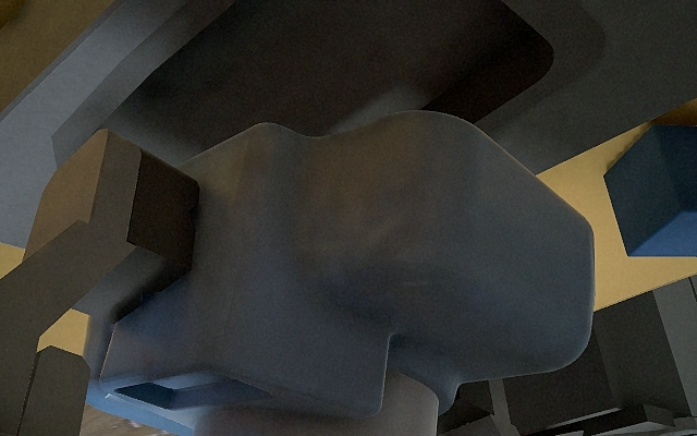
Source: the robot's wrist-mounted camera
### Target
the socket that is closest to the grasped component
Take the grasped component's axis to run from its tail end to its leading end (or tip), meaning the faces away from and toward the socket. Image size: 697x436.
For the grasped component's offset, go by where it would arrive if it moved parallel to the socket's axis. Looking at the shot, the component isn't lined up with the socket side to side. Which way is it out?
Right

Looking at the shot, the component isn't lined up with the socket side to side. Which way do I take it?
Left

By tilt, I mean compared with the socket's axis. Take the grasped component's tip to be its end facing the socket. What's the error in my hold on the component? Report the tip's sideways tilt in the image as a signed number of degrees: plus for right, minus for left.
14.0°

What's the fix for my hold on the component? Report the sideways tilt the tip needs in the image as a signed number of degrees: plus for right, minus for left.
-14.0°
